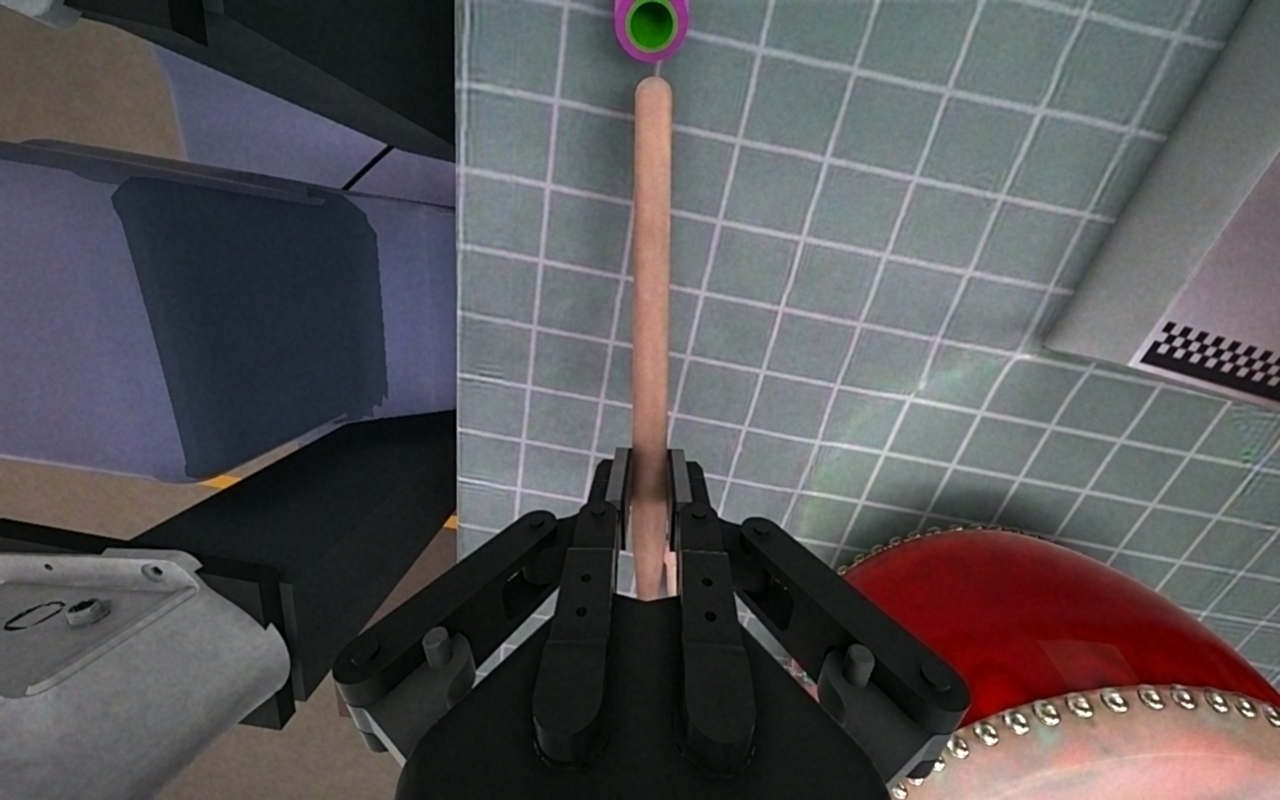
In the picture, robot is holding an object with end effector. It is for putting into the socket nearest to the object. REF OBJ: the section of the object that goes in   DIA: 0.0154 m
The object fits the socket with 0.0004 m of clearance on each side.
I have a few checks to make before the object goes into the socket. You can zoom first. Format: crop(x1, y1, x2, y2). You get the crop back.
crop(510, 0, 810, 300)
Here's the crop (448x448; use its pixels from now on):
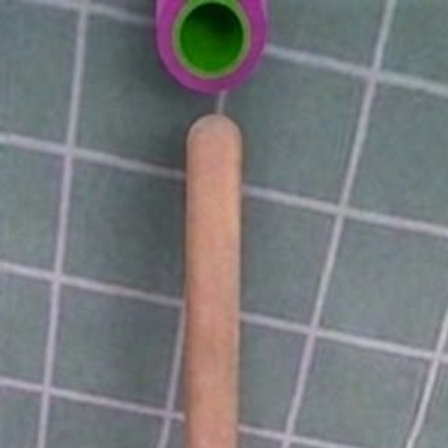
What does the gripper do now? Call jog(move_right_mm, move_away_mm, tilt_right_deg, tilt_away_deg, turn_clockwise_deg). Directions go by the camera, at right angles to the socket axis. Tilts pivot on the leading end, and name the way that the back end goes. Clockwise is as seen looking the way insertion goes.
jog(-0.8, -16.2, 0, -10, 0)
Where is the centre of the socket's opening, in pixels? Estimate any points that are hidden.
(211, 38)
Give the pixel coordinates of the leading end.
(214, 128)
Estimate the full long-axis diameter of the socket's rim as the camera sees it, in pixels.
69 px
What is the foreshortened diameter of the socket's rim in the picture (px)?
63 px
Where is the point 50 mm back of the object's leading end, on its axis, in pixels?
(212, 309)
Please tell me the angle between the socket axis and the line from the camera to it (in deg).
38 degrees
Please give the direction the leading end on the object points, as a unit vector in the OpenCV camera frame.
[0.01, -1.00, -0.03]
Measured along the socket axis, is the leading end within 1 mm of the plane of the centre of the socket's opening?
No
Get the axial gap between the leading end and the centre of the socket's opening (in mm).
8.8 mm
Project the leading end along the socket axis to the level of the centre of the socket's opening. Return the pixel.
(214, 101)
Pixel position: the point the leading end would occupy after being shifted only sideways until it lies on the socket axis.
(211, 68)
